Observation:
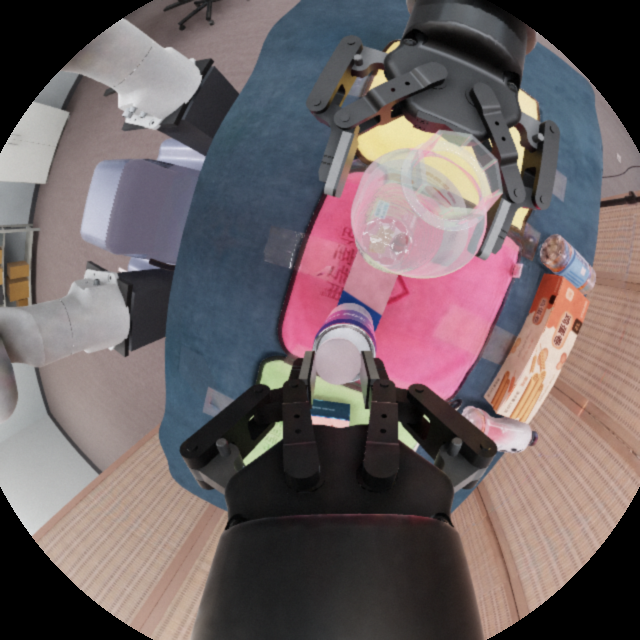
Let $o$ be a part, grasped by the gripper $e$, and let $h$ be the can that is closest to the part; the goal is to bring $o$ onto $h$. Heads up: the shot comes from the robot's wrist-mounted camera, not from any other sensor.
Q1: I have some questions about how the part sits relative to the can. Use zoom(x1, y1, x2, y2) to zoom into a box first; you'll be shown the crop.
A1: zoom(270, 290, 380, 400)
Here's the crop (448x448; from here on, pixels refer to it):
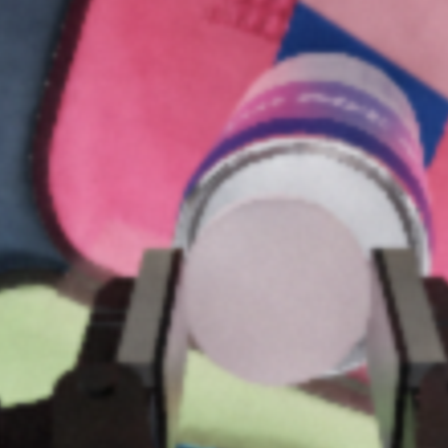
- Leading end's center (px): [274, 282]
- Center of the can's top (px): [300, 259]
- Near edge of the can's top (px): [325, 156]
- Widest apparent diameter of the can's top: 218 px
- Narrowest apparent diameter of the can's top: 203 px
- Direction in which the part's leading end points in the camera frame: [0.03, 0.02, 1.00]
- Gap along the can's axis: 18 mm
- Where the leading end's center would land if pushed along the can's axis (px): [283, 248]

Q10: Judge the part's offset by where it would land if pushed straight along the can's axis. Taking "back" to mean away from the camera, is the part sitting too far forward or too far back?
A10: too far forward

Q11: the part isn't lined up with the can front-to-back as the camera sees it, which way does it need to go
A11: back, away from the camera

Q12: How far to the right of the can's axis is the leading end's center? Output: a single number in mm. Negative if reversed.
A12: -4

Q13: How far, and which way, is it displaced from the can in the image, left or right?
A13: 4 mm left

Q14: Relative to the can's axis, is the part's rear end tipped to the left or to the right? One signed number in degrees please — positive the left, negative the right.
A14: -5

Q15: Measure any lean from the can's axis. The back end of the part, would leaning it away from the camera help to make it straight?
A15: Yes

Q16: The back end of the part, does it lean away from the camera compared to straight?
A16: No
